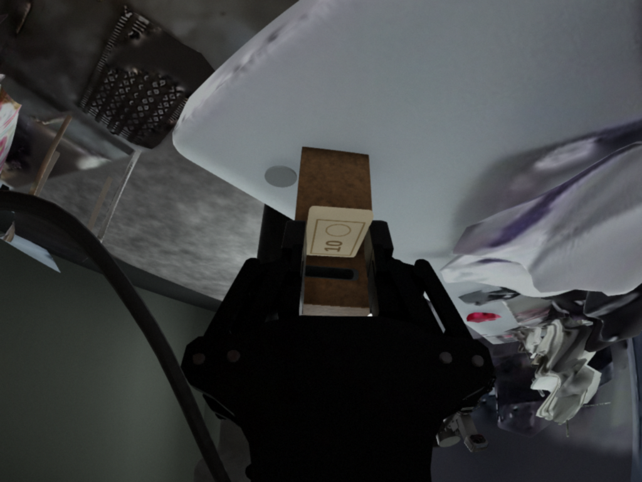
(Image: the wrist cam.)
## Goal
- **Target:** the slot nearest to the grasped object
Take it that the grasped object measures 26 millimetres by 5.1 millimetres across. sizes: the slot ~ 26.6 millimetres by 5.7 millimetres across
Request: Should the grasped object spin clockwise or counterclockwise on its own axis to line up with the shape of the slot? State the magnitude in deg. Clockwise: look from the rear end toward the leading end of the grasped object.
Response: 2° clockwise
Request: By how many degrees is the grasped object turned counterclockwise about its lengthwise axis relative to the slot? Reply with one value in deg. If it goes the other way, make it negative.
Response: 2
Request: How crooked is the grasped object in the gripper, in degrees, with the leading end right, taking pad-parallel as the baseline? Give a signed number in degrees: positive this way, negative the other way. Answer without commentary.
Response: -7
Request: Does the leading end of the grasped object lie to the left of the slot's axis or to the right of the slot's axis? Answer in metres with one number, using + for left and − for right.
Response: 0.003
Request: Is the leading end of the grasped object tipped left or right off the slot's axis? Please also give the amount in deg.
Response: 1° right
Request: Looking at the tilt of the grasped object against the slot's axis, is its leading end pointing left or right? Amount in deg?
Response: 1° right
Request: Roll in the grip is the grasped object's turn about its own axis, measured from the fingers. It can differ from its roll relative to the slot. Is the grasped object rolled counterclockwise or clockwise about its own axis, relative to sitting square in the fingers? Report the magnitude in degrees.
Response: 1° counterclockwise
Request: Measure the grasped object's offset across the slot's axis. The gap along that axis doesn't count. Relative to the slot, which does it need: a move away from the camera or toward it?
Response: toward
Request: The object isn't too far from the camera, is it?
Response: Yes, it is.
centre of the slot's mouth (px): (328, 272)
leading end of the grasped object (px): (329, 252)
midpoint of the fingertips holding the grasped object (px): (336, 232)
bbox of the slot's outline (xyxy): [303, 266, 353, 279]
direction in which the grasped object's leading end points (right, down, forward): [-0.11, 0.46, 0.88]
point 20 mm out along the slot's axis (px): (335, 257)
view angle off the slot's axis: 23°
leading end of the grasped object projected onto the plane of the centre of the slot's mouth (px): (326, 261)
